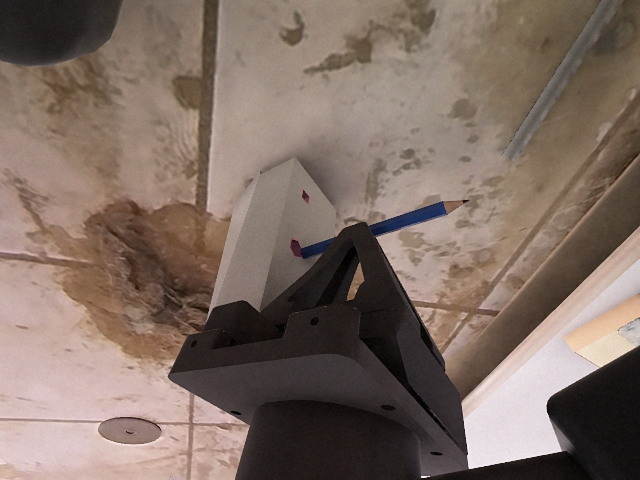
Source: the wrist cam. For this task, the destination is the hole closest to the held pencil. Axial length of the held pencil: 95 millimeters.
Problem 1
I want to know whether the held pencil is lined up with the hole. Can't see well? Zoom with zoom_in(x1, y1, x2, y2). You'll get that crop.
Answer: zoom_in(270, 200, 370, 300)
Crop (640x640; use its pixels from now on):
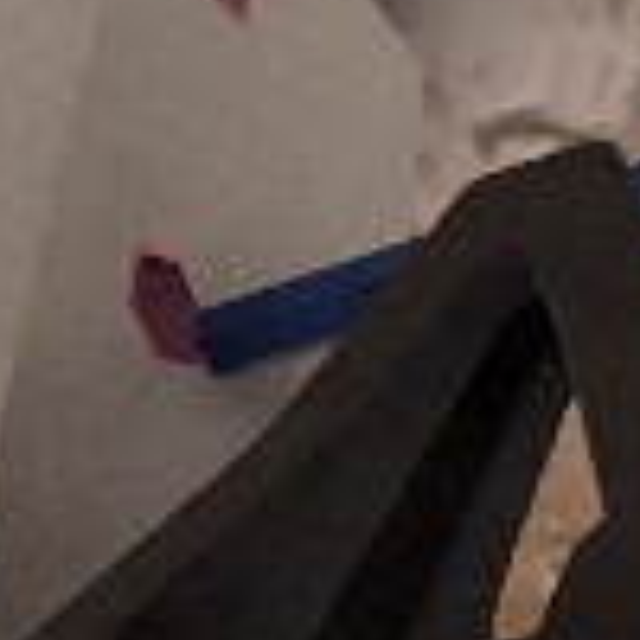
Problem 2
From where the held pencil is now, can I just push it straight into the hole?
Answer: Not yet. Move the held pencil 4.5 mm up in the image and 3.0 mm closer to the camera. Then guide it straight in.
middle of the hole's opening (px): (168, 309)
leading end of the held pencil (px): (215, 344)
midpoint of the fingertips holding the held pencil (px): (566, 199)
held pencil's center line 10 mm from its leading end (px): (304, 315)
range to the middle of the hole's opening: 19.6 cm
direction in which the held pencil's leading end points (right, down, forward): [-0.84, 0.28, 0.46]
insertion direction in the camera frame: [-0.84, 0.29, 0.45]
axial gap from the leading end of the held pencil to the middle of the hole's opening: 1.8 mm
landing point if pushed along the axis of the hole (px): (199, 349)
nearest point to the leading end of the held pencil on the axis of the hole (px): (184, 304)
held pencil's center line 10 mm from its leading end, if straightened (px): (304, 315)
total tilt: 1 degree
